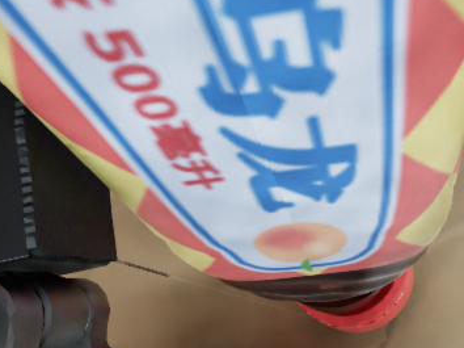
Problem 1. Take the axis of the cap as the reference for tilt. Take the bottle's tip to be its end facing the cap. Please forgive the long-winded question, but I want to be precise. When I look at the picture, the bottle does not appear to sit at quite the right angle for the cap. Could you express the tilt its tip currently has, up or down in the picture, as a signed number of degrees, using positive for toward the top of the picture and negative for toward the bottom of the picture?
-3.1°
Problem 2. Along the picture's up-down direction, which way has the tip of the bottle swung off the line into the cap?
Downward
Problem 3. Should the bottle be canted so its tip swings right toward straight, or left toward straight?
Right
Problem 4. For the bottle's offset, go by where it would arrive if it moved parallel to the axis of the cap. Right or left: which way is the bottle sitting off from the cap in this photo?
left
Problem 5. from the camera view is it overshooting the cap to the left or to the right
to the left
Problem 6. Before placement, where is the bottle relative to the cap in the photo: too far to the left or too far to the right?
It's too far to the left.
